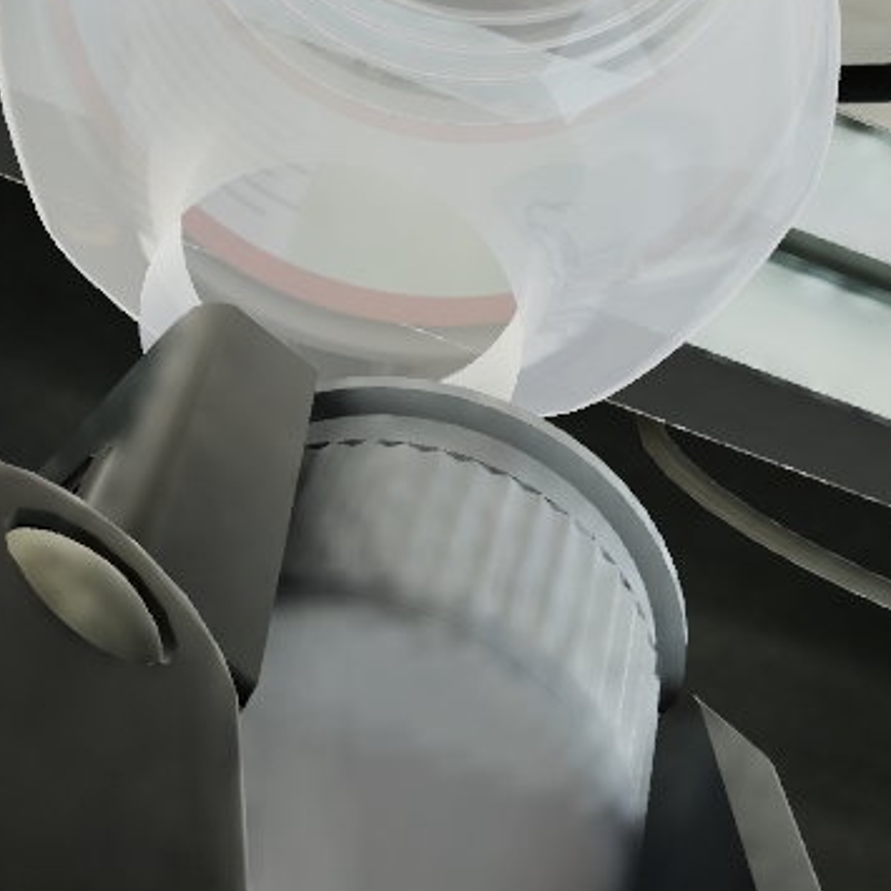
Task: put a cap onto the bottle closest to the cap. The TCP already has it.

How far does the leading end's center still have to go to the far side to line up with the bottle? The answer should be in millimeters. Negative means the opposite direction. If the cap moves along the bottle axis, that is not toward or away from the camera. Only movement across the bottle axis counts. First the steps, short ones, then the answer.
Leading end at [410, 614], bottle at [356, 243]
Gap along the axis ≈ 32.1 mm
Pushed straight on, it lands at [462, 306]
Its miss has a component of 39.2 px to the far side
Scale that way ≈ 13.85 px/mm
Offset = 39.2 / 13.85 = 2.8 mm
Answer: -2.8

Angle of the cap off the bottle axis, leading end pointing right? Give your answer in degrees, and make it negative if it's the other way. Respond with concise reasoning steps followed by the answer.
Leading end at [410, 614]
10 mm back along its center line: [370, 741]
If it were straight, that would be at [388, 748]
The difference has a component of 19.0 px left
At about 21.91 px/mm, that's 19.0 / 21.91 = 0.9 mm
Its tail end leans asin(0.9 / 10) = 5° that way, so its leading end points right
Answer: +5

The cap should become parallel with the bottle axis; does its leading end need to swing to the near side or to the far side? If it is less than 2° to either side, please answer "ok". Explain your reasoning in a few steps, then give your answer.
If it were straight, the cap would be seen about 38° from end-on
It's seen about 37° from end-on
Its tail end leans 38 - 37 = 1° to the near side, so its leading end points to the far side
Answer: ok

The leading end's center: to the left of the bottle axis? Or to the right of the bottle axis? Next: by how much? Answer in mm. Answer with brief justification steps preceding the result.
Leading end at [410, 614], bottle at [356, 243]
Gap along the axis ≈ 32.1 mm
Pushed straight on, it lands at [462, 306]
Its miss has a component of 117.5 px right
Scale that way ≈ 15.75 px/mm
Offset = 117.5 / 15.75 = 7.5 mm
Answer: 7.5 mm right
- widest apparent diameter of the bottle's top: 376 px
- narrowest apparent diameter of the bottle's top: 329 px
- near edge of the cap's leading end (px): [467, 382]
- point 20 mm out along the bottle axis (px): [309, 408]
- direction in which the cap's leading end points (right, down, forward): [0.17, -0.42, 0.89]
